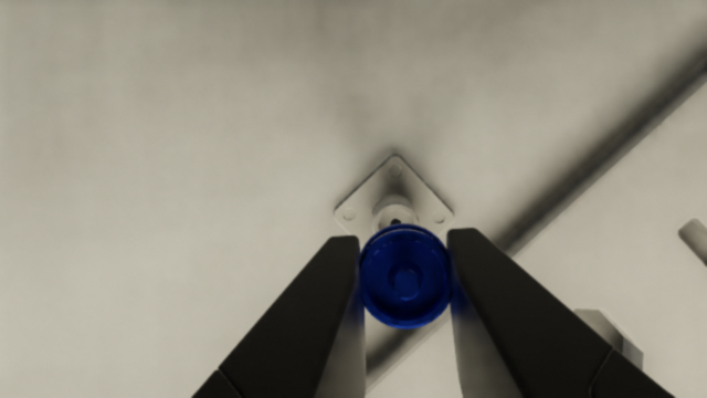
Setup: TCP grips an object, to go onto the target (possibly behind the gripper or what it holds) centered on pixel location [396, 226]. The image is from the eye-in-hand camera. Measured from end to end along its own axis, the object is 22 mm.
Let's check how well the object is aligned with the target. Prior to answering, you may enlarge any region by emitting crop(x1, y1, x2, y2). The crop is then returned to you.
crop(310, 170, 510, 370)
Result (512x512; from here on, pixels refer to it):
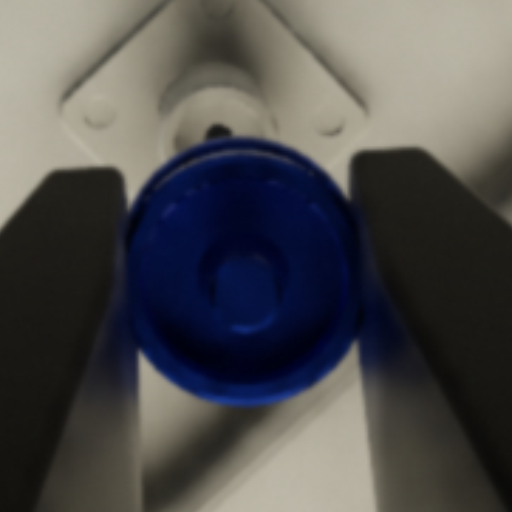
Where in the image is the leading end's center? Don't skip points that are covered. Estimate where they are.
(240, 254)
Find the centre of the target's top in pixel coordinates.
(219, 143)
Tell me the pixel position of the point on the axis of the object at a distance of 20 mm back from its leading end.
(245, 291)
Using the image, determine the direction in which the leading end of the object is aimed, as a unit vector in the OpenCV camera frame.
[0.06, 0.01, 1.00]
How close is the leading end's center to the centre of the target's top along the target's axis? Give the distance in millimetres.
Hard to tell from nearly end-on: roughly 6 to 19 mm. A side view would settle it.
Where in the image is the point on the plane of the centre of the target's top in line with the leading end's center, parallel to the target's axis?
(231, 216)
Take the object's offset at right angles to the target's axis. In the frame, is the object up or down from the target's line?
It's down from the line in the frame.
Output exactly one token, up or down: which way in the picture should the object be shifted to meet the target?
up
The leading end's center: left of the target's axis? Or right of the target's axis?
right
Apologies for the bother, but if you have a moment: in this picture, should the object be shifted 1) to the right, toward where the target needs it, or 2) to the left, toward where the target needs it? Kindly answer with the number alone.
2
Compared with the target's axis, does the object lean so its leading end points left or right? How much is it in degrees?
right, 1.7°
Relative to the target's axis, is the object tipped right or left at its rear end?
left
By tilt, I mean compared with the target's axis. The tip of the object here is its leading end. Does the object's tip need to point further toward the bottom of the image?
No
